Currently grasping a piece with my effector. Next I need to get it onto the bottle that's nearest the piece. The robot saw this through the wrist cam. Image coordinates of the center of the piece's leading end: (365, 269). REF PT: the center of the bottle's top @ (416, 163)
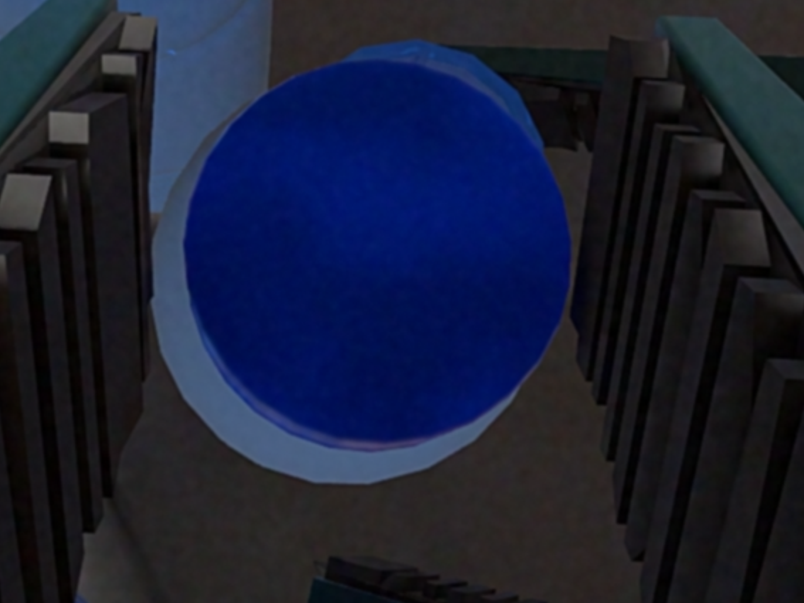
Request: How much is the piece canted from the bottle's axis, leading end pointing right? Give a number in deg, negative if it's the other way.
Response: +1
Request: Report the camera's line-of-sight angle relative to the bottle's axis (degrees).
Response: 18
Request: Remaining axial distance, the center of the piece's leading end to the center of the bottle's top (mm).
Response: 5.5 mm
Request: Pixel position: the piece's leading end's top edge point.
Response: (363, 101)
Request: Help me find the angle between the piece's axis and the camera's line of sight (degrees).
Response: 11
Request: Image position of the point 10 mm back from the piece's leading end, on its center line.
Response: (376, 246)
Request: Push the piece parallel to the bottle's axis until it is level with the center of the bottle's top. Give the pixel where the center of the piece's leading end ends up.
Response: (358, 279)
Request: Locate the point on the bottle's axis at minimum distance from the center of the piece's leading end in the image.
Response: (425, 146)
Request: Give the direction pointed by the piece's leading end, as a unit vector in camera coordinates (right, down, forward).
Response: [-0.05, 0.29, 0.96]
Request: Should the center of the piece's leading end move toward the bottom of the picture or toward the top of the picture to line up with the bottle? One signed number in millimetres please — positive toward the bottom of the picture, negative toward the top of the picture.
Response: -10.7
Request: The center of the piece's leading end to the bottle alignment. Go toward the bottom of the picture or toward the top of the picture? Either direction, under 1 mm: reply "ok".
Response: Up
